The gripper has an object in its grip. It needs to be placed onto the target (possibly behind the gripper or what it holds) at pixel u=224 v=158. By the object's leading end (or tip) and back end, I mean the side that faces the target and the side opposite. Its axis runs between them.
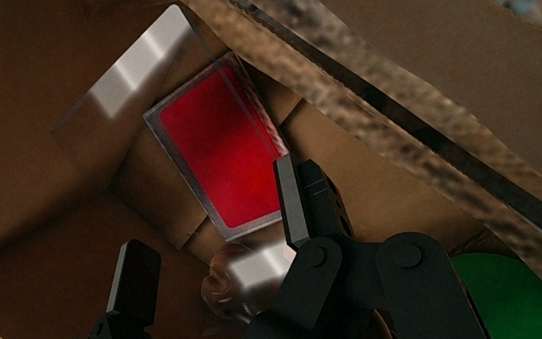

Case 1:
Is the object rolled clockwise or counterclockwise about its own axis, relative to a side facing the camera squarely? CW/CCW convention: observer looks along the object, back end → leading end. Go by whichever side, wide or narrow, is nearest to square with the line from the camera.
clockwise
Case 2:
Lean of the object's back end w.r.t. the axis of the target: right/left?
left
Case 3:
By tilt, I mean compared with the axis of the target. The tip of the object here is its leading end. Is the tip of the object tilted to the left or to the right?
The tip is tilted to the right.
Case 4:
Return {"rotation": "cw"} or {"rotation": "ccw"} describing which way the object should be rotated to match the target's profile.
{"rotation": "cw"}
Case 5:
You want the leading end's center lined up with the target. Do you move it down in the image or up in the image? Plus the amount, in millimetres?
8 mm down
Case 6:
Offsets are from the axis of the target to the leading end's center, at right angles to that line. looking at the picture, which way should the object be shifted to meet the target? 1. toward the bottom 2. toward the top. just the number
1
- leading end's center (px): [189, 200]
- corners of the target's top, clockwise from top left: [145, 117], [227, 54], [312, 204], [222, 241]
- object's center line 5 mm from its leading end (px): [185, 205]
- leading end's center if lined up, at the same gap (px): [169, 213]
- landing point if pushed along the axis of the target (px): [238, 149]
